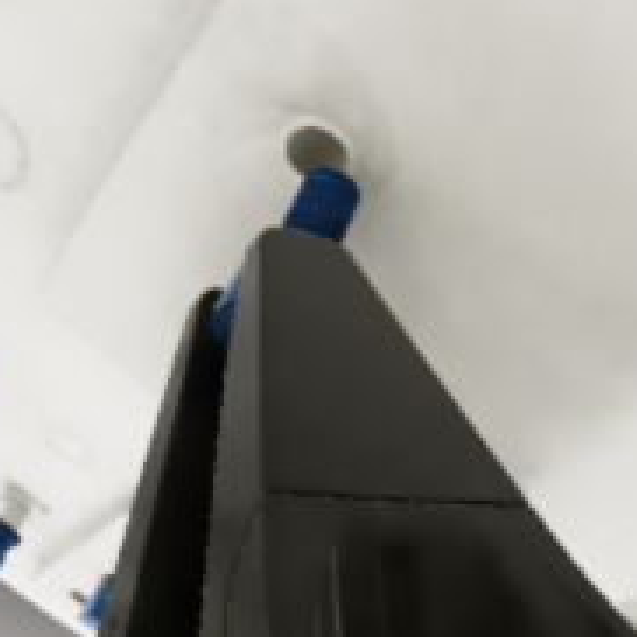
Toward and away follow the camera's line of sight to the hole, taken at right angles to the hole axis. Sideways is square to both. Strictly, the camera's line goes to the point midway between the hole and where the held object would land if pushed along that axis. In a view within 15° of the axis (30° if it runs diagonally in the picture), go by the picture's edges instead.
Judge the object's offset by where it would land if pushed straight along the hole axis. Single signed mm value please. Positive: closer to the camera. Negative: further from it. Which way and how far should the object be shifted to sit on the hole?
3

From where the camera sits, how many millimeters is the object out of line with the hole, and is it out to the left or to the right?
4 mm, to the right

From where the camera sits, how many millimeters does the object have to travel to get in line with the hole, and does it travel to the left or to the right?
4 mm, to the left
